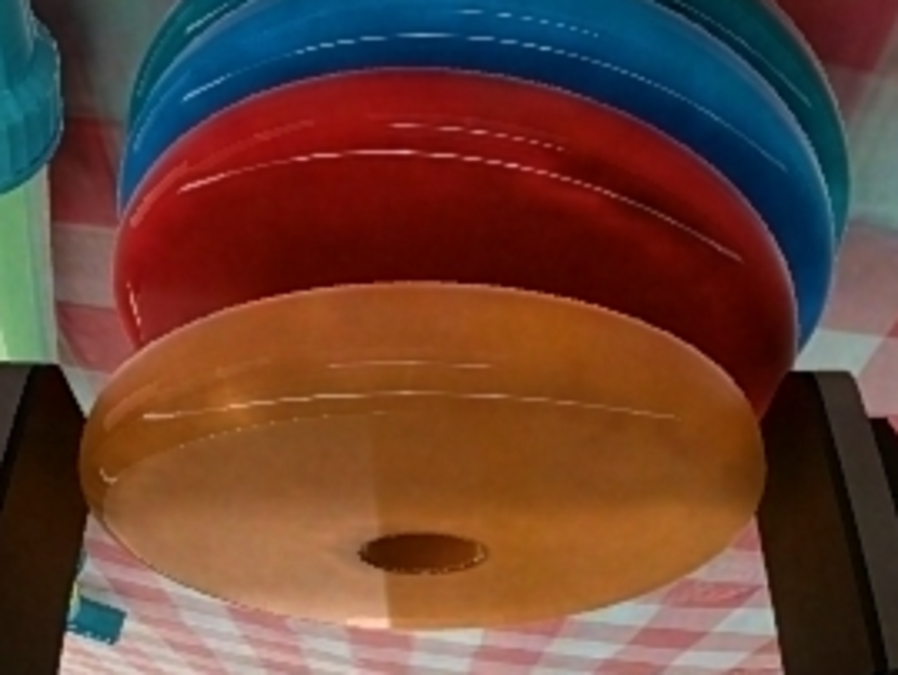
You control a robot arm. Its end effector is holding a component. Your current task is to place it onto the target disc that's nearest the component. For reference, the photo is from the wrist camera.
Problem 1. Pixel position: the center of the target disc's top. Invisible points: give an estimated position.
(441, 391)
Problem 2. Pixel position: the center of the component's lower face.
(422, 464)
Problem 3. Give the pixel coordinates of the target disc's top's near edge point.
(480, 147)
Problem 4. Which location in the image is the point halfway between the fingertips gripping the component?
(422, 377)
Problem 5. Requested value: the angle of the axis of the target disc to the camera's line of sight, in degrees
60
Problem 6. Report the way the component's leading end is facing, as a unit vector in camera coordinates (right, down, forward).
[-0.01, -0.81, 0.59]
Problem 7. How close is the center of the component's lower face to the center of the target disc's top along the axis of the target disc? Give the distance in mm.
11 mm
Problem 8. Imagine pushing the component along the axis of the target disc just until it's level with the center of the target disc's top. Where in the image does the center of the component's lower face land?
(433, 394)
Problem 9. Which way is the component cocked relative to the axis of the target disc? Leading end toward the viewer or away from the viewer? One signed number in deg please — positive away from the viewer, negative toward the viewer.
0
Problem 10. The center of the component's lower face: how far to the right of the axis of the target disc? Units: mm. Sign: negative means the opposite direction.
-1
